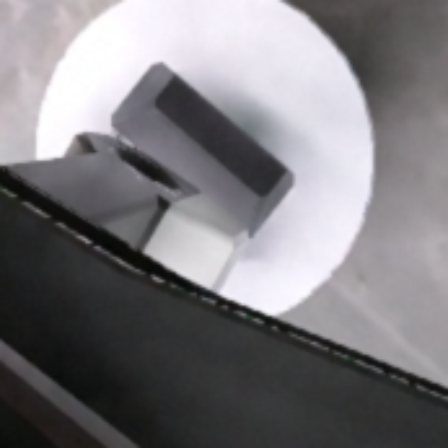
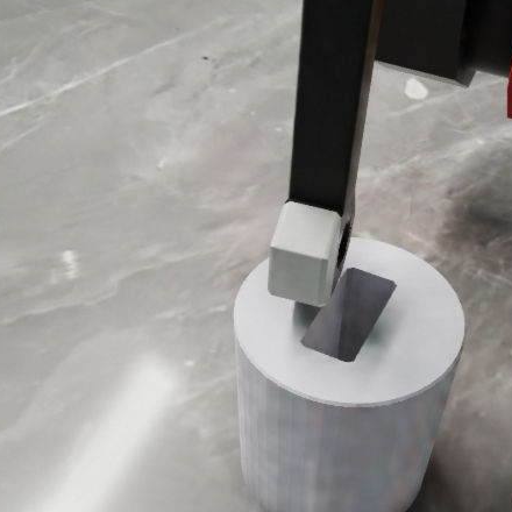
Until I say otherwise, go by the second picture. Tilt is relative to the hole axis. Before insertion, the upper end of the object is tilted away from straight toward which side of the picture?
Right
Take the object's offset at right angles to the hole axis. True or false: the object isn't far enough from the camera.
False
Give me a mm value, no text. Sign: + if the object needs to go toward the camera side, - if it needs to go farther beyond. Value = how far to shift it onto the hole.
2
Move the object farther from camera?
No
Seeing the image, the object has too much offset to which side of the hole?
The left
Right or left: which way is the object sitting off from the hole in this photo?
left
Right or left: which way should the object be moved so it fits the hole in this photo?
right
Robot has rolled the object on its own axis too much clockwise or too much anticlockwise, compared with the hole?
anticlockwise
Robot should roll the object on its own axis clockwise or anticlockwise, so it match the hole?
clockwise
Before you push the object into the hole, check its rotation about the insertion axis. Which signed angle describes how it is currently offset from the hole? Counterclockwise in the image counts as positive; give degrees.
+8.9°
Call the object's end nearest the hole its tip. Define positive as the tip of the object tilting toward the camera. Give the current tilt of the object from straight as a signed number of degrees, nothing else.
5.6
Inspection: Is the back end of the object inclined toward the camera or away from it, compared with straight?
The back end is inclined 5.6° away from the camera.
